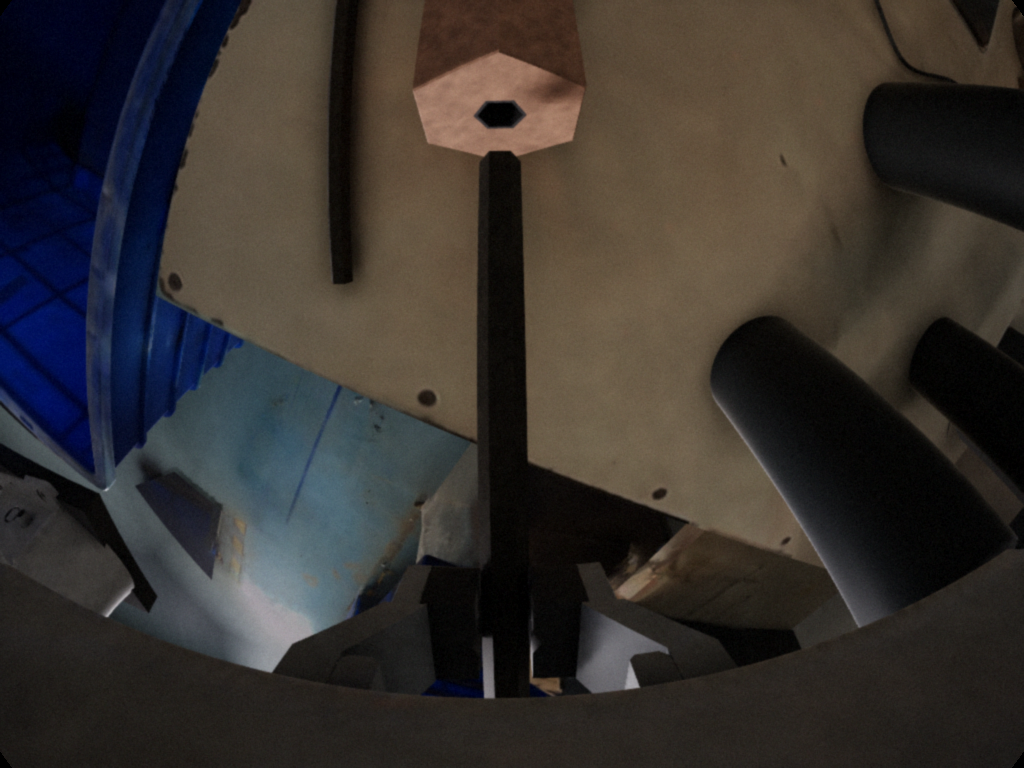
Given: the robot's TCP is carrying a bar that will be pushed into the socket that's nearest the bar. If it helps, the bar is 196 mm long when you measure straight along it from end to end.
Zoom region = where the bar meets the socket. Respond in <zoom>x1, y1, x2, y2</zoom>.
<zoom>370, 20, 620, 270</zoom>
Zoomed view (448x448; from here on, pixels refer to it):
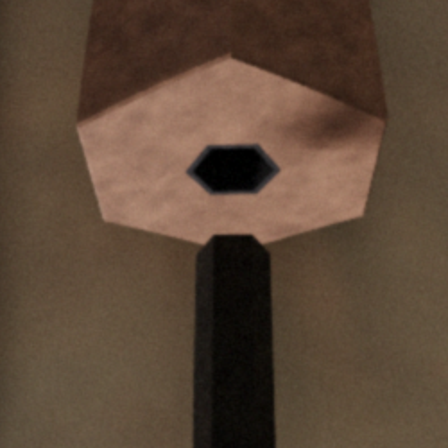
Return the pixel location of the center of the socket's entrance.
[233, 170]
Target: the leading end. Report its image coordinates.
[233, 253]
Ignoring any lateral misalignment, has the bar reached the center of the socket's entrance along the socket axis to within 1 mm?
No
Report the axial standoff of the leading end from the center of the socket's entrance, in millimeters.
15.3 mm
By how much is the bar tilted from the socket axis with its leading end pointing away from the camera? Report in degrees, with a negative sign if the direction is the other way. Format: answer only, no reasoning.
5
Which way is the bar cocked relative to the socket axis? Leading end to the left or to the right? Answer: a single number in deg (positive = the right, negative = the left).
1
